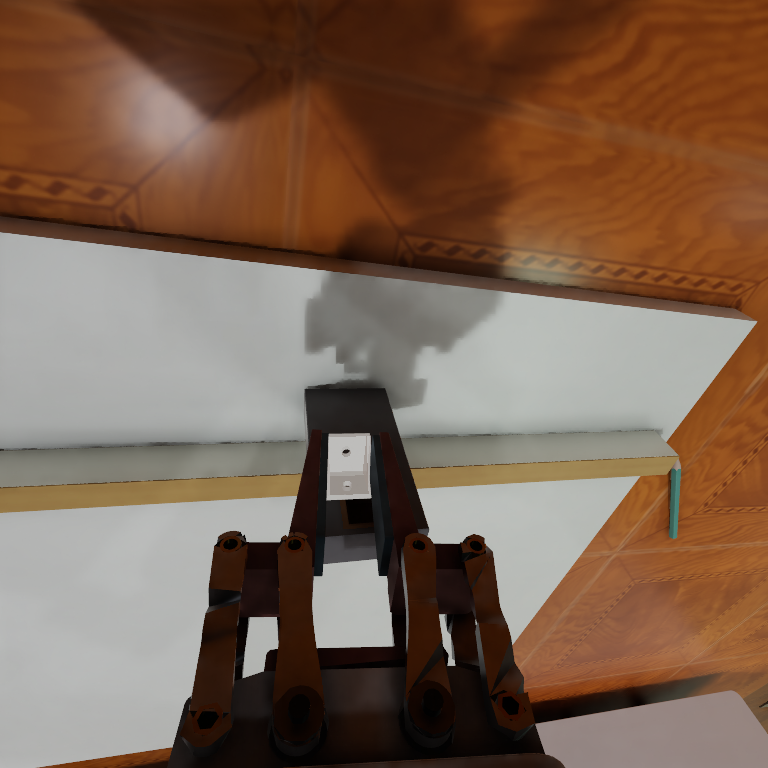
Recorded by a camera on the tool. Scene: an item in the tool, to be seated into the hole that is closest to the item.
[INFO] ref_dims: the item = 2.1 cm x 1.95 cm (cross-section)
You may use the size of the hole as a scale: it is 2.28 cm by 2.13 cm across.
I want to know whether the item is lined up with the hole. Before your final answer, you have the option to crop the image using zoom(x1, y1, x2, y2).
zoom(250, 400, 430, 580)
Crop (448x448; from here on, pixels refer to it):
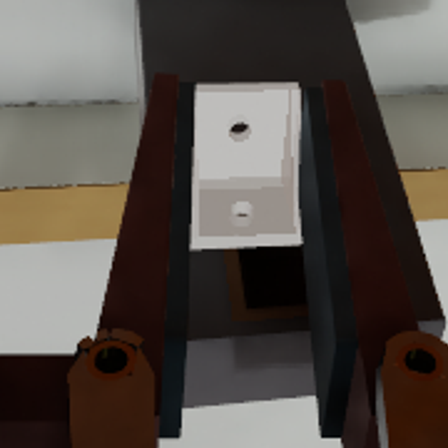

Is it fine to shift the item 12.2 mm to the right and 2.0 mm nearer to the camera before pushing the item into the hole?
Not yet. Swing the item's tail end 11 degrees nearer to the camera, pivoting on its leading end. Then make that move, and guide it straight in.

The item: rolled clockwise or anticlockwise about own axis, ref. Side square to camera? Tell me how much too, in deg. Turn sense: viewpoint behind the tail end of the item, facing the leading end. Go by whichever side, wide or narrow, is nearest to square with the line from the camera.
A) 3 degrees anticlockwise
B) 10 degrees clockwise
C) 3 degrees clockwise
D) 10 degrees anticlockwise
D
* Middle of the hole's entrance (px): (299, 257)
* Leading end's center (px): (239, 212)
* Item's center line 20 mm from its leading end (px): (248, 122)
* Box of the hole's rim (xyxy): [232, 210, 369, 309]
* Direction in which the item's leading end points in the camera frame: [-0.11, 0.90, 0.42]
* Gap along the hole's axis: 7.7 mm
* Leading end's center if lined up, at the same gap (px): (303, 230)
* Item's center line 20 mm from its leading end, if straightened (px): (248, 135)
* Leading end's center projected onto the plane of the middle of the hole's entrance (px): (236, 239)
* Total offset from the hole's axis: 12.4 mm
